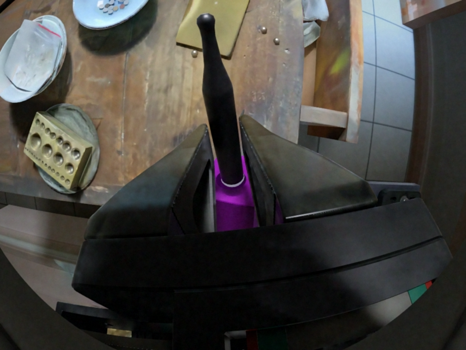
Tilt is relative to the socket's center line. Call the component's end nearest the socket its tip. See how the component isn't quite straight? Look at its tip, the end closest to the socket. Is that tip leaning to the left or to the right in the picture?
Right
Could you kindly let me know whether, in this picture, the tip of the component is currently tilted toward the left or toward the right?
The tip is tilted toward the right.
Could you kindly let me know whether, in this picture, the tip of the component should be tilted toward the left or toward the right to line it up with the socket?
The tip should be tilted toward the left.
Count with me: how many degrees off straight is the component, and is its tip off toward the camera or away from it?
7 degrees, away from the camera.
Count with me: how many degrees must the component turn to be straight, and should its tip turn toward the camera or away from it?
7 degrees, toward the camera.
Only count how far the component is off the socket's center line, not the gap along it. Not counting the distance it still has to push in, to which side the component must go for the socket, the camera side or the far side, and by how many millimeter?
To the far side, 10 mm.
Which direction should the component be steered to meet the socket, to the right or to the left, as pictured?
It should be steered to the left.
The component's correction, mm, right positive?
-1 mm
